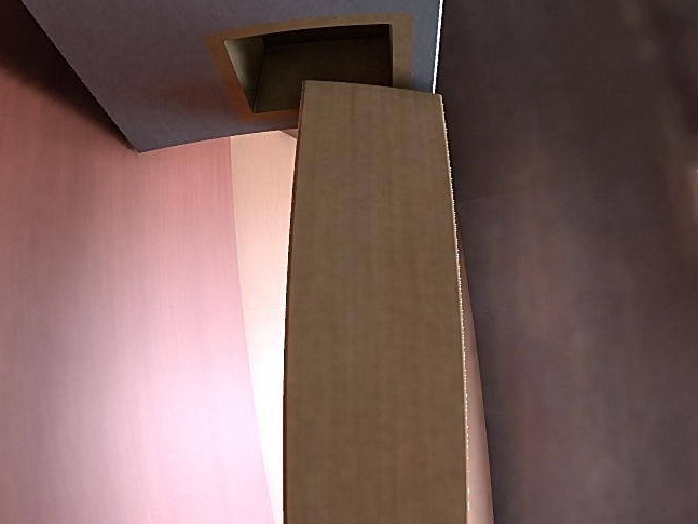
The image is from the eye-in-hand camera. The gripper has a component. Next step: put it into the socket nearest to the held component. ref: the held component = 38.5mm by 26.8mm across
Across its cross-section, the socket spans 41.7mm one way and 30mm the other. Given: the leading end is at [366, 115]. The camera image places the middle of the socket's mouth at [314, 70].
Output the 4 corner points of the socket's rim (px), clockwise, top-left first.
[223, 41], [392, 23], [393, 103], [252, 114]
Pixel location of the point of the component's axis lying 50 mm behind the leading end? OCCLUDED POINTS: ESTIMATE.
[367, 264]
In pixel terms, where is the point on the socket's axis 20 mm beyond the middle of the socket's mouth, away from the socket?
[309, 122]
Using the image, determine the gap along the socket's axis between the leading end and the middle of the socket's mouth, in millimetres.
1.3 mm
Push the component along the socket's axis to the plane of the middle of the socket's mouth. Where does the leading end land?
[366, 112]
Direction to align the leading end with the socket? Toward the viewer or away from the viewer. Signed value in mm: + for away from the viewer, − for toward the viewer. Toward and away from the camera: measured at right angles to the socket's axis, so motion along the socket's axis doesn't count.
-16.8
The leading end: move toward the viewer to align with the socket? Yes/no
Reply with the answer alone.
yes
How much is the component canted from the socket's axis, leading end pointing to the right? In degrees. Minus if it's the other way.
0
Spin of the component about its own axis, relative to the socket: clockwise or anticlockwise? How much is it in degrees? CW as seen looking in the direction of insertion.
clockwise, 12°
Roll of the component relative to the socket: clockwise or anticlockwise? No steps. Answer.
clockwise
